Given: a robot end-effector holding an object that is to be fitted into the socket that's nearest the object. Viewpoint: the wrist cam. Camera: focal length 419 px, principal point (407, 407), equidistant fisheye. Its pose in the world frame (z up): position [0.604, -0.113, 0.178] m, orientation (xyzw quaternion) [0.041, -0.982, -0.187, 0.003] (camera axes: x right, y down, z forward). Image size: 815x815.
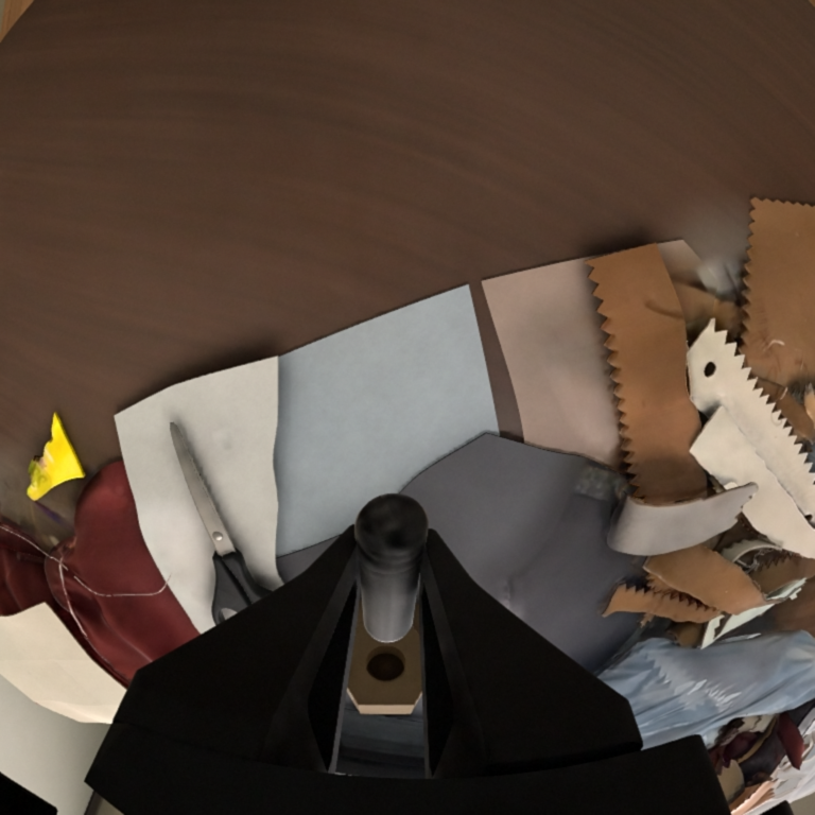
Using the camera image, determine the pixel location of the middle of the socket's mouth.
(385, 662)
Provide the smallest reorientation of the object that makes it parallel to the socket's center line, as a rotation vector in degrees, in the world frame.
[-4, 0, -1]
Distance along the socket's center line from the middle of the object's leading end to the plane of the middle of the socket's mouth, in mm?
64.4 mm
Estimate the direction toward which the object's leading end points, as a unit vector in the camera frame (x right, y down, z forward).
[-0.05, 0.81, 0.58]
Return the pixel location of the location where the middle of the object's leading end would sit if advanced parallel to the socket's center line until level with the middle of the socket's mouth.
(384, 671)
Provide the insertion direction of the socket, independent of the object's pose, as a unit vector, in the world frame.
[-0.02, 0.95, -0.30]
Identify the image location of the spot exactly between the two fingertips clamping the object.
(392, 543)
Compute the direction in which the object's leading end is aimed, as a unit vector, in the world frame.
[-0.03, 0.97, -0.24]
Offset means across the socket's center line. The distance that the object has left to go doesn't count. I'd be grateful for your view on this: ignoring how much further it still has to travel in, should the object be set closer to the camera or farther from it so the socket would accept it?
farther
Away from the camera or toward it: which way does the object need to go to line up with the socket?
away
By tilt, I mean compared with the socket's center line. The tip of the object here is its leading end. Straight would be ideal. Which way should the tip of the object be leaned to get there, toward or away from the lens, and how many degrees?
Away from the lens, 4°
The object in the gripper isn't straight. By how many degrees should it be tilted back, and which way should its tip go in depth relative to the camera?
4°, tip away from the camera
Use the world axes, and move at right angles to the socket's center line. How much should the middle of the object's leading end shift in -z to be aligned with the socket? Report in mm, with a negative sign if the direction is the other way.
4.5
